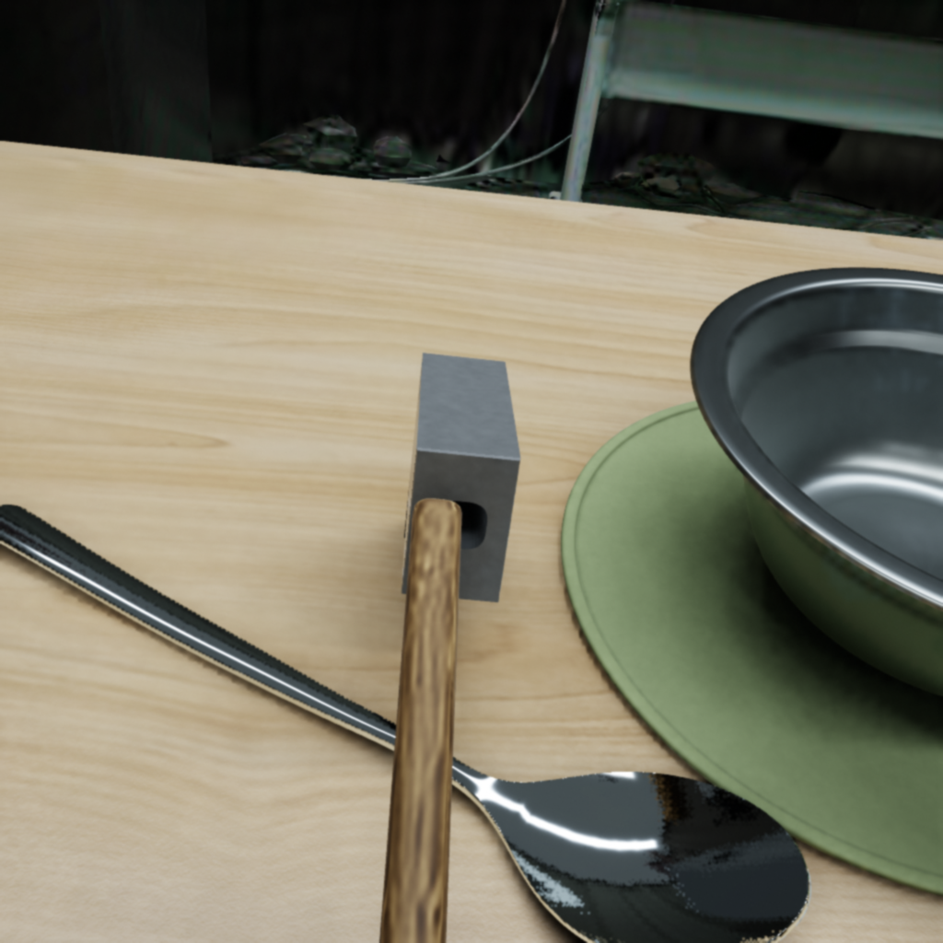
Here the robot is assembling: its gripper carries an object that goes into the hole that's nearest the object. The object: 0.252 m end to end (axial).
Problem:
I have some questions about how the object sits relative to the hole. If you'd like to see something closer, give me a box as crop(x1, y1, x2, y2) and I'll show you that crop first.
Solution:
crop(220, 230, 610, 620)
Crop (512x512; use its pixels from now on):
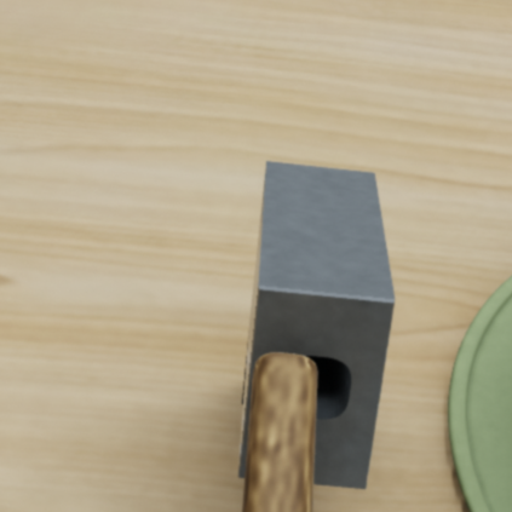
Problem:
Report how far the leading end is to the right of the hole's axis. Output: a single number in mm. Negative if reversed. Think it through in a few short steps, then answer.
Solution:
Leading end at (285, 373), hole at (315, 388)
Gap along the axis ≈ 24.2 mm
Pushed straight in, it lands at (286, 288)
Its miss has a component of 28.3 px to the left
Scale that way ≈ 7.55 px/mm
Offset = 28.3 / 7.55 = 3.7 mm
So: -3.7
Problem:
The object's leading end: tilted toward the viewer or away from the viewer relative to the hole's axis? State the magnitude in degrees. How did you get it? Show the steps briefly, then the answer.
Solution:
If it were straight, the object would be seen about 27° from end-on
It's seen about 43° from end-on
Its tail end leans 43 - 27 = 16° away from the viewer, so its leading end points toward the viewer
So: toward, 16°
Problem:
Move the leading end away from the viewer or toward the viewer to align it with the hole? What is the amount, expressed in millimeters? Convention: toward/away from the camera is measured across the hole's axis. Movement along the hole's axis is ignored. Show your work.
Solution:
Leading end at (285, 373), hole at (315, 388)
Gap along the axis ≈ 24.2 mm
Pushed straight in, it lands at (286, 288)
Its miss has a component of 99.7 px toward the viewer
Scale that way ≈ 6.79 px/mm
Offset = 99.7 / 6.79 = 14.7 mm
So: away, 14.7 mm
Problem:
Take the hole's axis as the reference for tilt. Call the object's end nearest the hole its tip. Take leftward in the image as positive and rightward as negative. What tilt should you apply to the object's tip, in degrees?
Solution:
2°
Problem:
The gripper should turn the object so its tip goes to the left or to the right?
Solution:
So the tip goes to the left.
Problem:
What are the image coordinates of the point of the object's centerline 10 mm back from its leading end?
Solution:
(281, 436)
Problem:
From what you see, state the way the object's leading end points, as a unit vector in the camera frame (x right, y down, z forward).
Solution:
[0.01, -0.65, 0.76]
